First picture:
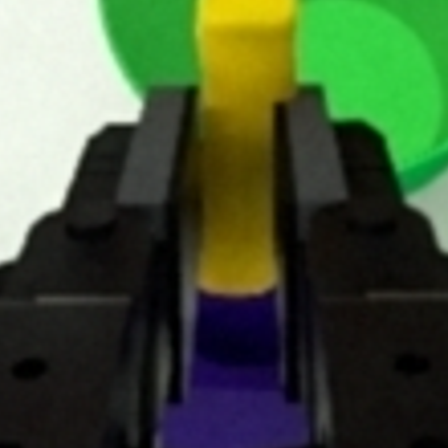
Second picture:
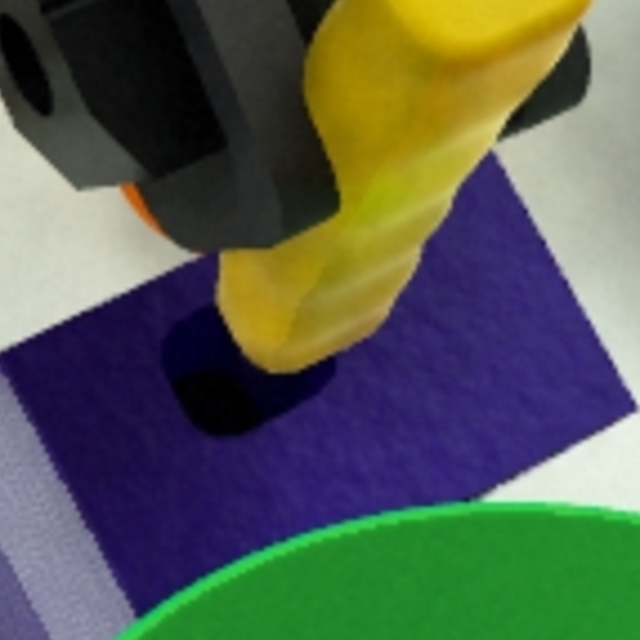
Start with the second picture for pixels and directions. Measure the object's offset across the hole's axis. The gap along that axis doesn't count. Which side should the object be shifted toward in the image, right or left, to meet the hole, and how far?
Left, 1.3 mm
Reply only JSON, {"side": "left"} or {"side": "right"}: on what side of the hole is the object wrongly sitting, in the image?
{"side": "right"}
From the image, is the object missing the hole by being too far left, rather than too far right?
No
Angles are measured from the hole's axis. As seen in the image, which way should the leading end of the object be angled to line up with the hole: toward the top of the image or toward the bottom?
top
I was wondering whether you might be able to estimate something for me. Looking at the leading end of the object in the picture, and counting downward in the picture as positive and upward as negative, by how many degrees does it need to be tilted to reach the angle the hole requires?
-5°
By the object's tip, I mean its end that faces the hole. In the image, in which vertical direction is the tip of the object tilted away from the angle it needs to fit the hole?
Down
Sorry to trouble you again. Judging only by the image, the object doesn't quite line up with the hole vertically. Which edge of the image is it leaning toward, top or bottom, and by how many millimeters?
Top, 0.7 mm
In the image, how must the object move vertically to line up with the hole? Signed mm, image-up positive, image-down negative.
-0.7 mm
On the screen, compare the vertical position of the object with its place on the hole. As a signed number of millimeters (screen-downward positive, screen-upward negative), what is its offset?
-0.7 mm
